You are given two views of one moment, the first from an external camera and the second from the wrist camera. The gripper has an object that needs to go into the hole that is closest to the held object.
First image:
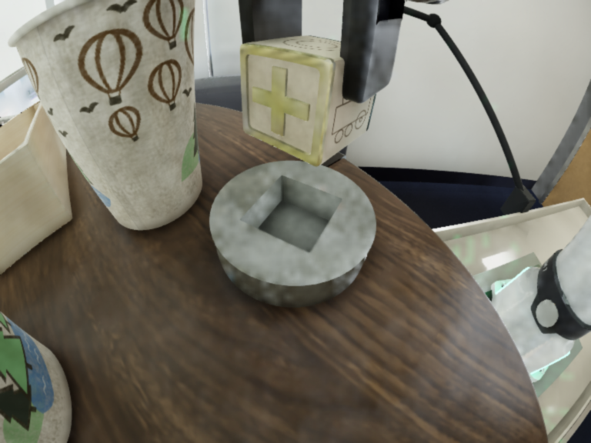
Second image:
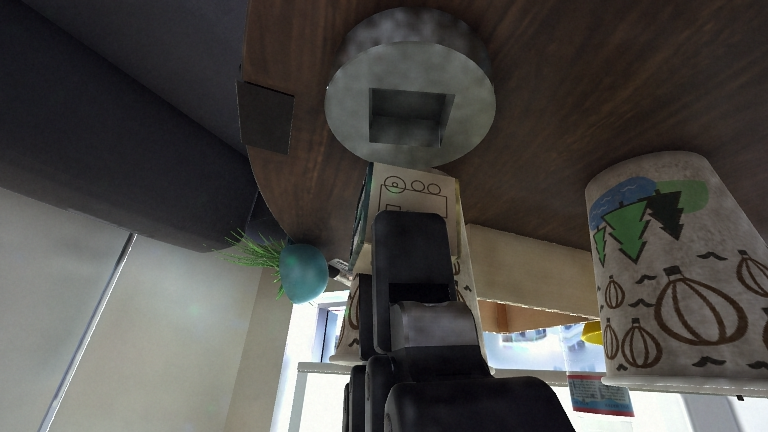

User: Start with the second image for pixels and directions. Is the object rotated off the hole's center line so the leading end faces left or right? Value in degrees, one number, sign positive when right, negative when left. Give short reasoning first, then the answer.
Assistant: Leading end at [403, 191]
10 mm back along its center line: [402, 215]
If it were straight, that would be at [402, 215]
The difference has a component of 0.3 px left
At about 2.8 px/mm, that's 0.3 / 2.8 = 0.1 mm
Its back end leans asin(0.1 / 10) = 1° that way, so its leading end points right
=> 1
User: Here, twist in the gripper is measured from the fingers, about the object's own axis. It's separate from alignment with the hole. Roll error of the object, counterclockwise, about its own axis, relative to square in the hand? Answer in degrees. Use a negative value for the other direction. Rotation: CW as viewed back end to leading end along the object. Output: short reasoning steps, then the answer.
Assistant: Across its leading end, its midline runs from [362, 183] to [443, 198]
Square in the fingers, that would run from [362, 183] to [443, 198]
So it's rolled about 0°
=> 0
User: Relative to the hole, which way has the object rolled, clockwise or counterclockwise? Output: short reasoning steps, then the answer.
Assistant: Across its leading end, its midline runs from [362, 183] to [443, 198]
Matched to the hole, that would run from [361, 187] to [445, 195]
So it's rolled about 10° clockwise
=> clockwise
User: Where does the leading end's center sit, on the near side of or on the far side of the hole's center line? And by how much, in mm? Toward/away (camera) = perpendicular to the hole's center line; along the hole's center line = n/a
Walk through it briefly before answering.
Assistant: The second image: leading end at [403, 191], hole at [408, 120]
The first image: leading end at [308, 130], hole at [293, 208]
Let g be the gap along the axis, d the offset away from the second image's camera, and s the offset to the right in the second image
s ≈ -0.4 mm
In the second image it looks 25.2 mm out along the axis: 0.72 g + 0.7 d = 25.2
In the first image it looks 3.3 mm across the axis (right is positive): -0.92 d - 0.38 s = 3.3
Solving: g = 38.3 mm, d = -3.4 mm
=> 3.4 mm to the near side
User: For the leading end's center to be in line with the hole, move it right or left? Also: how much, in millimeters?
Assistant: 0.4 mm right
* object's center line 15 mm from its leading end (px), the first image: [312, 88]
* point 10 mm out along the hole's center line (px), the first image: [294, 191]
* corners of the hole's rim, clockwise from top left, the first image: [281, 175], [342, 198], [309, 253], [239, 219]
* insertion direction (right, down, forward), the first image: [-0.05, 0.66, 0.75]
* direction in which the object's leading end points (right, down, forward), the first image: [-0.06, 0.66, 0.75]
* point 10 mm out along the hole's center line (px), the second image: [407, 138]
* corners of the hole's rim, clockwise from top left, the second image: [368, 87], [456, 94], [440, 148], [368, 142]
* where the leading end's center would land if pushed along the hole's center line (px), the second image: [407, 115]
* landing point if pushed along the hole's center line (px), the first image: [301, 210]
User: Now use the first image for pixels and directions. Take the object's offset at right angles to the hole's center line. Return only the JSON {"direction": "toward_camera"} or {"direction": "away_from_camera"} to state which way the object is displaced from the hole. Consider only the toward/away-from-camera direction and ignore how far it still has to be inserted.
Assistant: {"direction": "toward_camera"}
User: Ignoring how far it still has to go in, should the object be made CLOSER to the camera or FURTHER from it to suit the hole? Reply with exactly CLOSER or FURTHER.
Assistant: FURTHER
